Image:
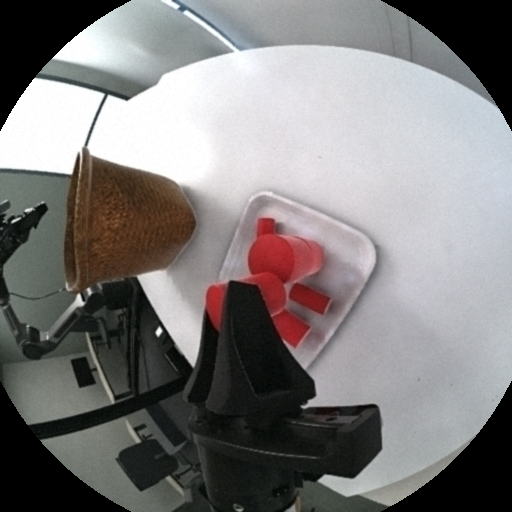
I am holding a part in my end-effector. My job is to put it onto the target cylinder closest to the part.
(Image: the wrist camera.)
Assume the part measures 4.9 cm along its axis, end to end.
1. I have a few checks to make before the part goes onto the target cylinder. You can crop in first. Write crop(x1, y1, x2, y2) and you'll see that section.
crop(160, 180, 340, 360)
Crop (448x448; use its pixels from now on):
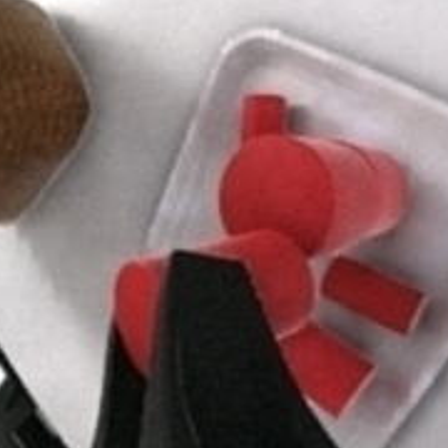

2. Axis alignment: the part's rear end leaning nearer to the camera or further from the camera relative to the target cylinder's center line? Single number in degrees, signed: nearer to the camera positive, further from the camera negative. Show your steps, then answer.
If it were straight, the part would be seen about 32° from end-on
It's seen about 47° from end-on
Its rear end leans 47 - 32 = 15° further from the camera, so its leading end points nearer to the camera
Final answer: -15

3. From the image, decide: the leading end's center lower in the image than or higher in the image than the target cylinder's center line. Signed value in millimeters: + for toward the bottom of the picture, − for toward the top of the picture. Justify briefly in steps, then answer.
Leading end at (274, 282), target cylinder at (271, 201)
Gap along the axis ≈ 5.4 mm
Pushed straight on, it lands at (282, 279)
Its miss has a component of 78.8 px toward the bottom of the picture
Scale that way ≈ 3.0 px/mm
Offset = 78.8 / 3.0 = 26.3 mm
Final answer: +26.3

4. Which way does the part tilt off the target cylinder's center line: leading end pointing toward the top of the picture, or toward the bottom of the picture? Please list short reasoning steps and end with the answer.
Leading end at (274, 282)
30 mm back along its center line: (201, 307)
If it were straight, that would be at (219, 300)
The difference has a component of 5.3 px toward the bottom of the picture
At about 3.53 px/mm, that's 5.3 / 3.53 = 1.5 mm
Its rear end leans asin(1.5 / 30) = 3° that way, so its leading end points toward the top of the picture
Final answer: up

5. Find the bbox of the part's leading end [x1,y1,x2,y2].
[237, 229, 316, 332]

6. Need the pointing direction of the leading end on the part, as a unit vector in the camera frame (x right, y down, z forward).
[0.74, -0.12, 0.67]

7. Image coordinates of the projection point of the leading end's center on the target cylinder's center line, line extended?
(263, 201)

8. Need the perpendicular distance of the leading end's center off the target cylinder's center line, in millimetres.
26.4
